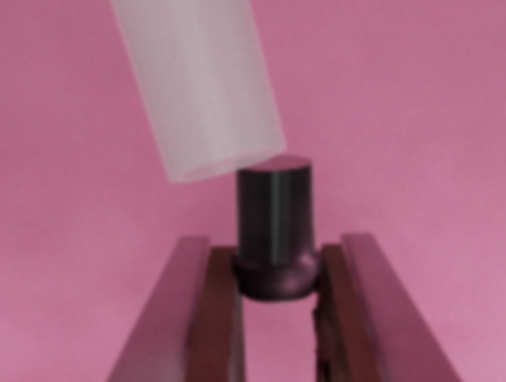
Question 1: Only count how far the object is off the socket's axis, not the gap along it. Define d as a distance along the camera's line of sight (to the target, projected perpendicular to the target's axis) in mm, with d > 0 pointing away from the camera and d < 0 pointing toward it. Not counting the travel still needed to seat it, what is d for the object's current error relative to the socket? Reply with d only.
7.2

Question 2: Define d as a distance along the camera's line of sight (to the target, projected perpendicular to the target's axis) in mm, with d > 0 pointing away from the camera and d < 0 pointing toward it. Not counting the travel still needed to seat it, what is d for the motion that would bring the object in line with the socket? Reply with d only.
-7.2

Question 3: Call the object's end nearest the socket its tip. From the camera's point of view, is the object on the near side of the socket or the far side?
The far side.

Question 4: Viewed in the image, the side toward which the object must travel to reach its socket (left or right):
Left

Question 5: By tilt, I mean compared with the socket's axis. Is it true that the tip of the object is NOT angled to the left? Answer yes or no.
yes

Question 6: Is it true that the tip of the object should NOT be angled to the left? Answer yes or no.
no

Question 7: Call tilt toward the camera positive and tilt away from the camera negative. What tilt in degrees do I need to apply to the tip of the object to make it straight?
-4°
